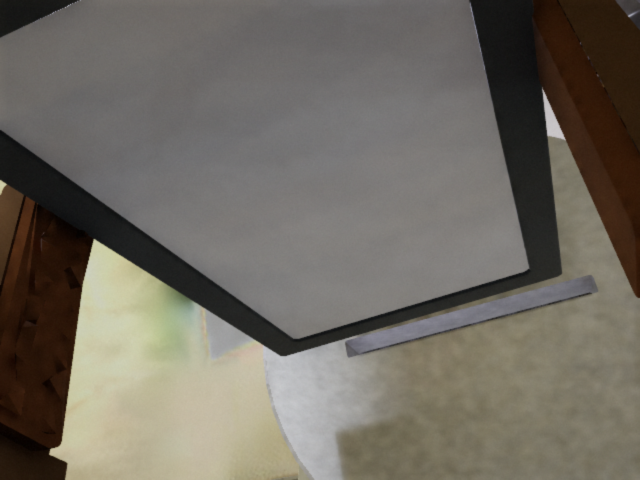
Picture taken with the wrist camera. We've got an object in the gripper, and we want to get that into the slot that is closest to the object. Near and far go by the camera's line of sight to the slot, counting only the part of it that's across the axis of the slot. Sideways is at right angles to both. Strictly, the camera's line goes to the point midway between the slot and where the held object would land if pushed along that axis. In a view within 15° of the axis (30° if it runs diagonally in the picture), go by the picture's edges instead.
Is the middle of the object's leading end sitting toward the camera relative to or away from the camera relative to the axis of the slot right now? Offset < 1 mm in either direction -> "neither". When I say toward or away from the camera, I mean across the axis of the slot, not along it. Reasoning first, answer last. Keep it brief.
Leading end at [413, 312], slot at [465, 317]
Gap along the axis ≈ 31.8 mm
Pushed straight in, it lands at [439, 349]
Its miss has a component of 14.9 px toward the camera
Scale that way ≈ 3.58 px/mm
Offset = 14.9 / 3.58 = 4.2 mm
So: Toward

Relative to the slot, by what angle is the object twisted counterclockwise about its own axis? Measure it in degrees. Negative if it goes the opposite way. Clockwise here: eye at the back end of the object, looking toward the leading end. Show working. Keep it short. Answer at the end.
Across its leading end, its midline runs from [281, 351] to [560, 269]
Matched to the slot, that would run from [280, 349] to [561, 271]
So it's rolled about 1° counterclockwise
So: 1

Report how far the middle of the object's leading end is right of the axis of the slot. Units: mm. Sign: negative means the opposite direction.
-10.3

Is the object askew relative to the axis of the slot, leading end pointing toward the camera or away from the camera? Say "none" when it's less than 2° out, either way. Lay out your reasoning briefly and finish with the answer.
If it were straight, the object would be seen about 22° from end-on
It's seen about 22° from end-on
Its back end leans 22 - 22 = 0°
So: none

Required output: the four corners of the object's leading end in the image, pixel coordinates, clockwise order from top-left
[280, 346], [558, 263], [563, 275], [281, 357]

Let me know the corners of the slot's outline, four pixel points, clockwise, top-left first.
[344, 340], [592, 274], [598, 291], [347, 358]

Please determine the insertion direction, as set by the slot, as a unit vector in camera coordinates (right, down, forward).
[0.34, 0.40, 0.85]

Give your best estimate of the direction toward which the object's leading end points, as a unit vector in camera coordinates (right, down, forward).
[0.35, 0.40, 0.85]
